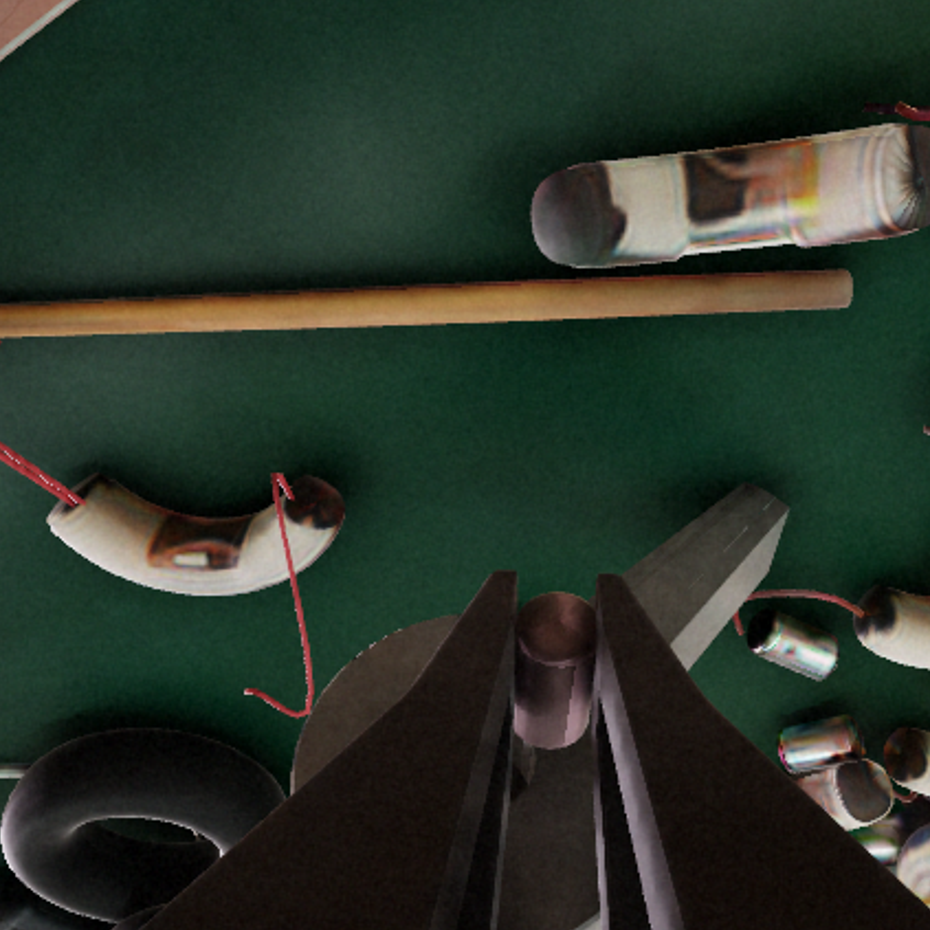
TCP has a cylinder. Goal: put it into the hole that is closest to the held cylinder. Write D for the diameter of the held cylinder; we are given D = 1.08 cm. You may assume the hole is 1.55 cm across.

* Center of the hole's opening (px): [481, 757]
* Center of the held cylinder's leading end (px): [548, 714]
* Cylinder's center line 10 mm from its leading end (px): [554, 667]
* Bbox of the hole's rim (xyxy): [426, 709, 535, 810]
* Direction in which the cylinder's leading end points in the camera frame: [-0.08, 0.81, 0.58]
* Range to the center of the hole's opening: 14.0 cm
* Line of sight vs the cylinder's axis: 35°
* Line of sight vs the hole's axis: 31°
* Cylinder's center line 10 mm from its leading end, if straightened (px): [554, 669]
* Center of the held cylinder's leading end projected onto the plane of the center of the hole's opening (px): [540, 766]
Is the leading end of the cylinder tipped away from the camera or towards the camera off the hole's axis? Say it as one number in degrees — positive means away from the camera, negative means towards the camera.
-2
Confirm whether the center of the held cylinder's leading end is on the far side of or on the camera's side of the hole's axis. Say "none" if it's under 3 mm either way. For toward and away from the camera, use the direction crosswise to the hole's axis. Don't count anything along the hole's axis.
none
